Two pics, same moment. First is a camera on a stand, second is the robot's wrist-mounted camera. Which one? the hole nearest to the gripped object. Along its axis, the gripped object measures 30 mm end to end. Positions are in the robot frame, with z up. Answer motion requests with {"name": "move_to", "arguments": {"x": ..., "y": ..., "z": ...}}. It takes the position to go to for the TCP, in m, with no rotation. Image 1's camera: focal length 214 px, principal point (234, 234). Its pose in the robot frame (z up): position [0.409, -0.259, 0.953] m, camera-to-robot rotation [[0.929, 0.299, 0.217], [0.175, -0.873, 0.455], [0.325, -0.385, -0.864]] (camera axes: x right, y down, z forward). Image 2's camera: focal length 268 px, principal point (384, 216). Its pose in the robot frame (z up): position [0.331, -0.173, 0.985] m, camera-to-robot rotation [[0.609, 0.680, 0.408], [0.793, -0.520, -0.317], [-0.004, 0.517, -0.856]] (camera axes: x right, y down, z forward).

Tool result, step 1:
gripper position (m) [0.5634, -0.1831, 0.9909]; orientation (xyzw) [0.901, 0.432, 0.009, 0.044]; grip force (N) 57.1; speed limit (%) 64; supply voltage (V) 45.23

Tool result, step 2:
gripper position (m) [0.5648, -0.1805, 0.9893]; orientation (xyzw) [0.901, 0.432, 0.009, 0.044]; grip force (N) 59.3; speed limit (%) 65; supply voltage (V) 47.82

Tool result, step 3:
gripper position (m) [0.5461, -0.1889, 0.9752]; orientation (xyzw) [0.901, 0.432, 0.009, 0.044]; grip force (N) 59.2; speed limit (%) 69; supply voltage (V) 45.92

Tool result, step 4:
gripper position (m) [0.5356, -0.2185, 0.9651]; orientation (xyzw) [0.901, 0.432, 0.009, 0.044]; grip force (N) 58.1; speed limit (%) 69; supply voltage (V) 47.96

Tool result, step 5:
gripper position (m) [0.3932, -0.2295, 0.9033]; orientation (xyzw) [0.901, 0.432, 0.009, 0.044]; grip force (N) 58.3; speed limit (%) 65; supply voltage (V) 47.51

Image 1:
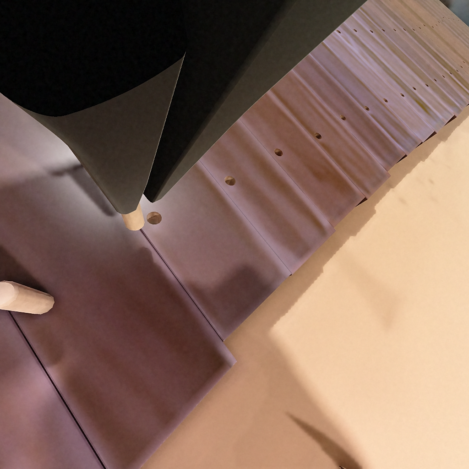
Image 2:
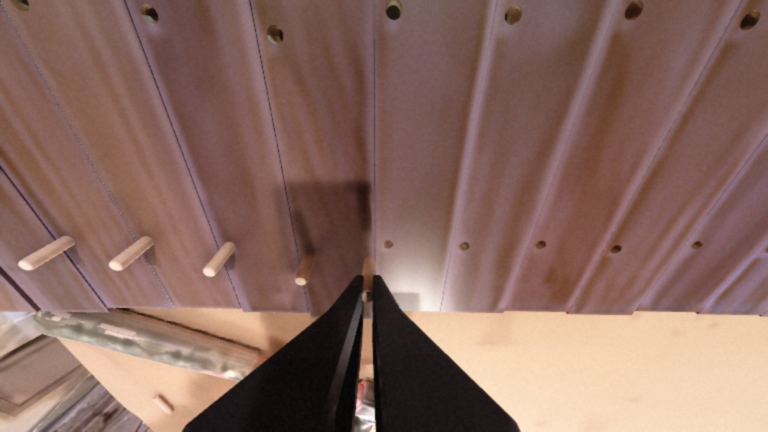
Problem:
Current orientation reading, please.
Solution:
[0.901, 0.432, 0.009, 0.044]

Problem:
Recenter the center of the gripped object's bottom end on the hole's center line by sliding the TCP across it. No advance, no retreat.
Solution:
{"name": "move_to", "arguments": {"x": 0.3961, "y": -0.2207, "z": 0.9033}}

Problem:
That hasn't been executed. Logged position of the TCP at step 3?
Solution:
[0.5461, -0.1889, 0.9752]

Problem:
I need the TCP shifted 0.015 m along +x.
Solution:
{"name": "move_to", "arguments": {"x": 0.4082, "y": -0.2295, "z": 0.9033}}
